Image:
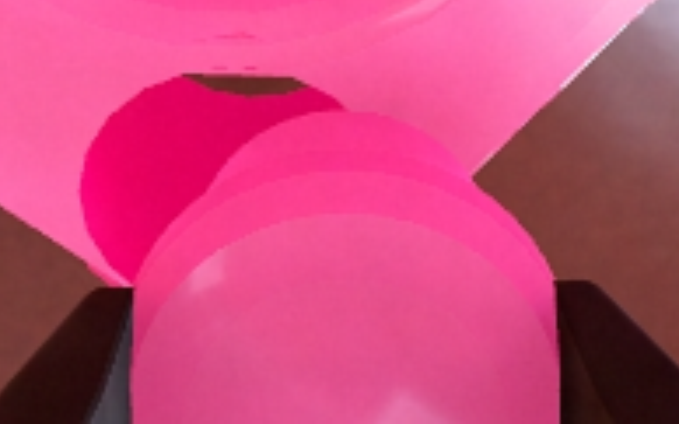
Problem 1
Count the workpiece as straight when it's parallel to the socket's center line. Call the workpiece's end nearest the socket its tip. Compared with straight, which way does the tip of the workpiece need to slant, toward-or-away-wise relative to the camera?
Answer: Toward the camera
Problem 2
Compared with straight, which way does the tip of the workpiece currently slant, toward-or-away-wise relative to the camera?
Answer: Away from the camera
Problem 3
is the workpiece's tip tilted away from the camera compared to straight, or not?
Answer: yes
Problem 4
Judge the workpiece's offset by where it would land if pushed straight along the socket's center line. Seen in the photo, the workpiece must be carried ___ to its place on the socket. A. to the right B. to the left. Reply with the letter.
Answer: B
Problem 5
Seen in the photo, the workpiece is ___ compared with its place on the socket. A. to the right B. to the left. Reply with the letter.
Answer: A
